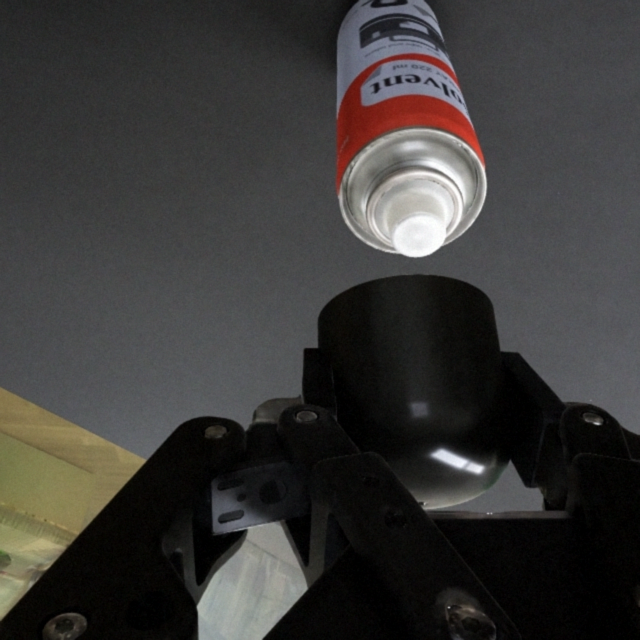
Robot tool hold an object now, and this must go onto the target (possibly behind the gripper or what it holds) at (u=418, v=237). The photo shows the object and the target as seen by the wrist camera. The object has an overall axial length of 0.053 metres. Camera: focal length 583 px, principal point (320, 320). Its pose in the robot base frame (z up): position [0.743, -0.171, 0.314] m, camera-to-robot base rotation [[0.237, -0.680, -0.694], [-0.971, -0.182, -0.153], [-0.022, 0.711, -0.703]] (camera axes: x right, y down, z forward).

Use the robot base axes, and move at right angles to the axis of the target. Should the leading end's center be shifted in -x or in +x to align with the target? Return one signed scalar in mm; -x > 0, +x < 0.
-12.7
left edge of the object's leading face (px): (319, 331)
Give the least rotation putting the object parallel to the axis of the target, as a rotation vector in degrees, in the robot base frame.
[-5, 15, 0]
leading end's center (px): (404, 322)
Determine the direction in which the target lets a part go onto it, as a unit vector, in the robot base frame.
[0.00, 0.00, -1.00]
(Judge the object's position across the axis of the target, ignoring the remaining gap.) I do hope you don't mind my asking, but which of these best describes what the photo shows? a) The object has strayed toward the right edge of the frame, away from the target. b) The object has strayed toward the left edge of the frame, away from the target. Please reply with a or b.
b
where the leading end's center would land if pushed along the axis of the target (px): (397, 265)
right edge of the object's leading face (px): (493, 312)
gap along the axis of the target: 26.2 mm
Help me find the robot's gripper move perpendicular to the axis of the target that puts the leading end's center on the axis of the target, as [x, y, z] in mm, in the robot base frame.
[12.7, -2.4, 0.0]
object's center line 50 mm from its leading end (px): (419, 491)
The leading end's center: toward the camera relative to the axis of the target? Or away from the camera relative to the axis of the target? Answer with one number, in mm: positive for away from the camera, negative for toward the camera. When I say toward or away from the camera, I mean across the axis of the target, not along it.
10.5
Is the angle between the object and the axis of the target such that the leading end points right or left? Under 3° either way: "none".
none
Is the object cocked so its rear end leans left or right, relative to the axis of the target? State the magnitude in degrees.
left, 1°
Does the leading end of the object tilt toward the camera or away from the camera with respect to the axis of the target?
toward
